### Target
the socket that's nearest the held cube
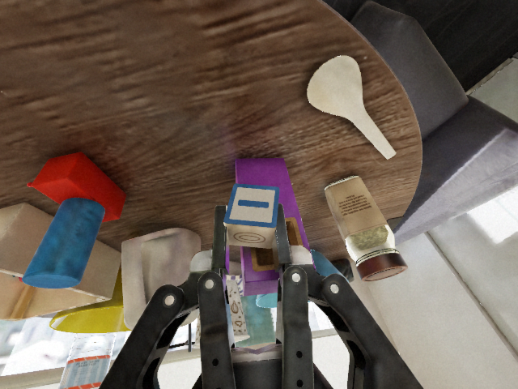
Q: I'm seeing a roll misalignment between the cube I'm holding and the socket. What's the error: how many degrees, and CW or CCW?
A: 14° CW
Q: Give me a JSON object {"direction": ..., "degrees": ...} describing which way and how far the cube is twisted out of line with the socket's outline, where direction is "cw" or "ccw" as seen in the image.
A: {"direction": "cw", "degrees": 14}
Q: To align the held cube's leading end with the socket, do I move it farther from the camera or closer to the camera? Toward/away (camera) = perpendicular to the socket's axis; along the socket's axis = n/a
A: Closer
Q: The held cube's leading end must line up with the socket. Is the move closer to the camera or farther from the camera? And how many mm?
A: Closer, 4 mm
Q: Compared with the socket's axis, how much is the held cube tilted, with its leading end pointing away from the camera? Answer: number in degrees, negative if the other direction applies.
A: 1
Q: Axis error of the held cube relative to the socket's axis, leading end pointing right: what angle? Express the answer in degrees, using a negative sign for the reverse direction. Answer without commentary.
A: 4
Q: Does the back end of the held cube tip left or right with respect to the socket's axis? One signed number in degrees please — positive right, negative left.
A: -4
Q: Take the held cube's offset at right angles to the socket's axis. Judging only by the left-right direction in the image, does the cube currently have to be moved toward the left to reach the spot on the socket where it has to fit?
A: No
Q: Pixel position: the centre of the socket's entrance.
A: x=276, y=241
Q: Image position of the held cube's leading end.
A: x=252, y=228
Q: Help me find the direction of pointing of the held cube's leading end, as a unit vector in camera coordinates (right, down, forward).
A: [-0.02, 0.63, 0.77]
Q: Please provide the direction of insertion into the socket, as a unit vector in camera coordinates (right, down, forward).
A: [-0.09, 0.63, 0.77]
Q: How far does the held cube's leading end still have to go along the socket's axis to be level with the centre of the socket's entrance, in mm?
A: 3 mm
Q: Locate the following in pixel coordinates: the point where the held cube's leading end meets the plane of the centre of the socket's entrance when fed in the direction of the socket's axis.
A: x=252, y=230
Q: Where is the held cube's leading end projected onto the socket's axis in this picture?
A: x=277, y=239
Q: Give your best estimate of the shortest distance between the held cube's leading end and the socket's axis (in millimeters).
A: 19 mm
